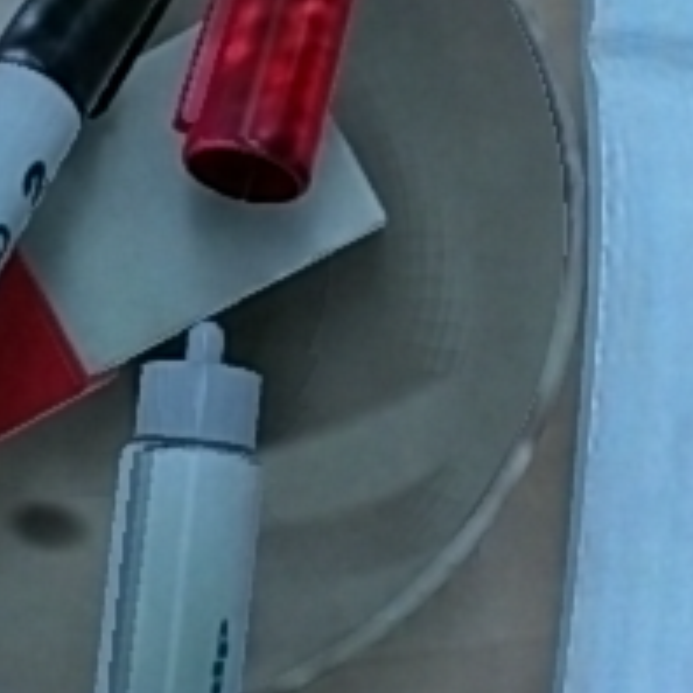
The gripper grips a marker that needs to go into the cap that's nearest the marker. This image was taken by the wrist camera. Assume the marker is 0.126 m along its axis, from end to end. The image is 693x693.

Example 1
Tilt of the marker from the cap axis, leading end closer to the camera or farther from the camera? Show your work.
If it were straight, the marker would be seen about 73° from end-on
It's seen about 78° from end-on
Its back end leans 78 - 73 = 5° farther from the camera, so its leading end points closer to the camera
=> Closer

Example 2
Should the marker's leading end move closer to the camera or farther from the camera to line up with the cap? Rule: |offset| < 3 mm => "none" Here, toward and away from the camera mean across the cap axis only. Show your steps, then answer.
Leading end at (207, 321), cap at (243, 177)
Gap along the axis ≈ 20.5 mm
Pushed straight in, it lands at (256, 138)
Its miss has a component of 41.5 px closer to the camera
Scale that way ≈ 4.04 px/mm
Offset = 41.5 / 4.04 = 10.3 mm
=> Farther
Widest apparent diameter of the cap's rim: 113 px
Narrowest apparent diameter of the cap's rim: 47 px
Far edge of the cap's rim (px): (237, 199)
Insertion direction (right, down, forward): [0.26, -0.96, 0.13]
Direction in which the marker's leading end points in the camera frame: [0.11, -0.99, 0.05]
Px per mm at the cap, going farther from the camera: 3.7
